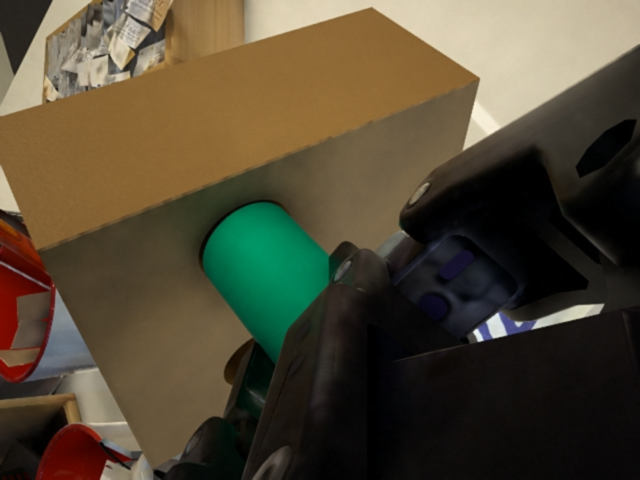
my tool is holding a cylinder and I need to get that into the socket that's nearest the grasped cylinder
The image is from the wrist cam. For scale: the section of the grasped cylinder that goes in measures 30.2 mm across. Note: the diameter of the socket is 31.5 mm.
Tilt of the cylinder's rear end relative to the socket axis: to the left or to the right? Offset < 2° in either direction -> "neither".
Right

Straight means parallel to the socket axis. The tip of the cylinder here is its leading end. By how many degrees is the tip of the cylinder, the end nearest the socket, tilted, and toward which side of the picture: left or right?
4° to the left

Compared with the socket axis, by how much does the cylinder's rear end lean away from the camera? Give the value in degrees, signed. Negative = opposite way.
-2

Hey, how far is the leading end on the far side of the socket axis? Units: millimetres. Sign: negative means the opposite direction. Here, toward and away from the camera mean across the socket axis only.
-2.2

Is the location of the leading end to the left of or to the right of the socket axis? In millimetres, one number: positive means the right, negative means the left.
-0.4
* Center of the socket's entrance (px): (247, 242)
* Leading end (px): (247, 244)
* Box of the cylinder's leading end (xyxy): [201, 201, 288, 285]
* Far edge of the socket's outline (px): (265, 267)
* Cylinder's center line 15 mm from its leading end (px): (274, 275)
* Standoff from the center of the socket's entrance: 2.4 mm
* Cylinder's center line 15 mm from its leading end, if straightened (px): (272, 278)
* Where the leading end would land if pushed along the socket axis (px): (243, 239)
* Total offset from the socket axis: 2.2 mm
